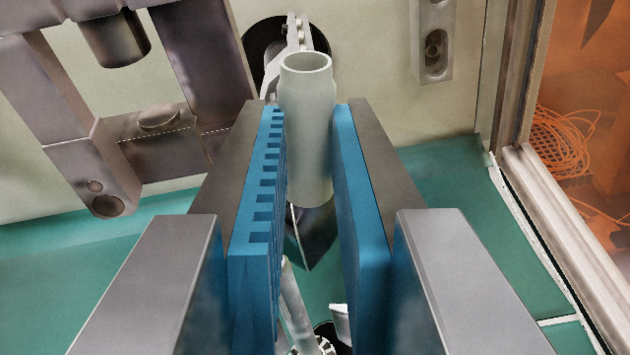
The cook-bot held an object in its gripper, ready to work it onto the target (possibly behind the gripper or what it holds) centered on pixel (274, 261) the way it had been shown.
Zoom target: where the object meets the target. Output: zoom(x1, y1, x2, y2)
zoom(190, 40, 460, 310)
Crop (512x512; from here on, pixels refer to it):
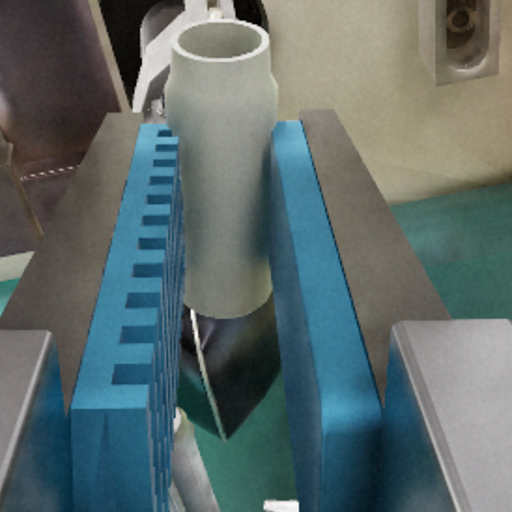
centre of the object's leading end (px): (224, 288)
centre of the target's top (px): (160, 420)
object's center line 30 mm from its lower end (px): (219, 44)
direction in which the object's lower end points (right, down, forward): [0.01, 0.78, 0.63]
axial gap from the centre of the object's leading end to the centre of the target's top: 27.3 mm
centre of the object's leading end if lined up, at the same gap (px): (108, 287)
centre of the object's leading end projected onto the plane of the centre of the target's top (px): (259, 425)
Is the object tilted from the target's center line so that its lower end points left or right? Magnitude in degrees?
left, 10 deg
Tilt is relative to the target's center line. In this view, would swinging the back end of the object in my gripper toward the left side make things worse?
No
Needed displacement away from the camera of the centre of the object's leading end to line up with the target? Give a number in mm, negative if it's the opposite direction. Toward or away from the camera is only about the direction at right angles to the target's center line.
6.3
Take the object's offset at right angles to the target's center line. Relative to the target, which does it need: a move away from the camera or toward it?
away
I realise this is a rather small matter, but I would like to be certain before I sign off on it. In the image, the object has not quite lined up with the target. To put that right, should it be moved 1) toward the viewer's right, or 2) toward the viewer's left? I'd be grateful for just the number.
2
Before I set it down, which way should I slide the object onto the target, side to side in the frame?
Left
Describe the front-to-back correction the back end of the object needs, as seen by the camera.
Leaning toward the camera
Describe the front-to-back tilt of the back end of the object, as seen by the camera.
Leaning away from the camera
